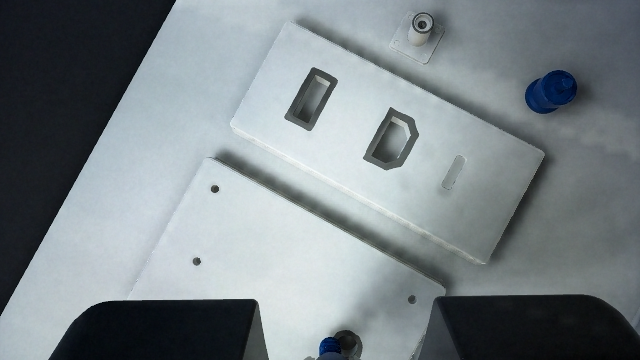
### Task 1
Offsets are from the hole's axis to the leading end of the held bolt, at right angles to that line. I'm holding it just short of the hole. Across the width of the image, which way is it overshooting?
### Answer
To the left.

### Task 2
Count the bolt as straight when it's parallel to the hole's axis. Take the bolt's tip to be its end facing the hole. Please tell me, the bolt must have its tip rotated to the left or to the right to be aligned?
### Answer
To the right.

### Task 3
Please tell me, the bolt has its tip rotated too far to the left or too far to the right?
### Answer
Too far to the left.

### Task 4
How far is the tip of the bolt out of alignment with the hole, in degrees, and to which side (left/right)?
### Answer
4 degrees, left

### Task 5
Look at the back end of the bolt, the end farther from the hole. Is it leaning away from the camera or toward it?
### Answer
Away

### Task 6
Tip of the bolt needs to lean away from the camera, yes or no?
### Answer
Yes

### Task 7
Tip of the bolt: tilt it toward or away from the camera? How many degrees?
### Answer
Away, 4°
